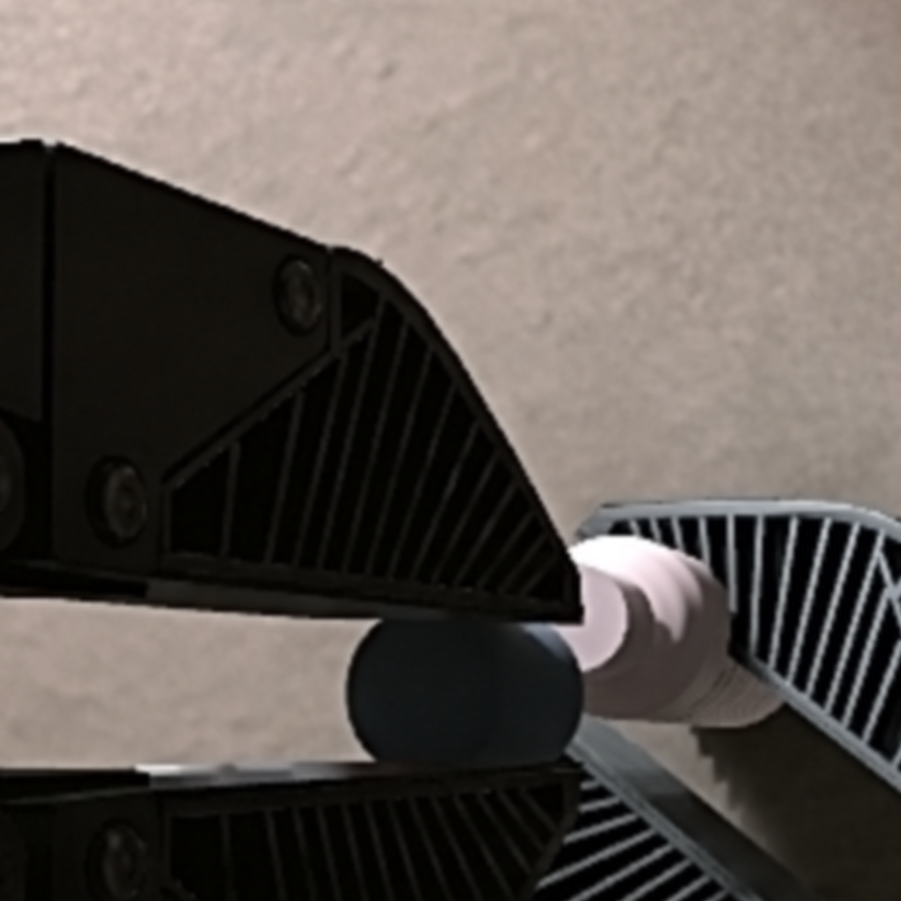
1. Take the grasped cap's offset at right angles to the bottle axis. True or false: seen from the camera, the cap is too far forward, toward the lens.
True
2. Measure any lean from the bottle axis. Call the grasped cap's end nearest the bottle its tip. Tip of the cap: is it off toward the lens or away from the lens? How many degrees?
Toward the lens, 15°
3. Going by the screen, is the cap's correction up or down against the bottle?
The correction is up on the screen.
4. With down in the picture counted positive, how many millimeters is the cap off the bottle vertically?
8.4 mm
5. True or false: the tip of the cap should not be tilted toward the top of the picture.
True
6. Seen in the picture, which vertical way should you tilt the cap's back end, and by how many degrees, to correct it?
Up, 2°
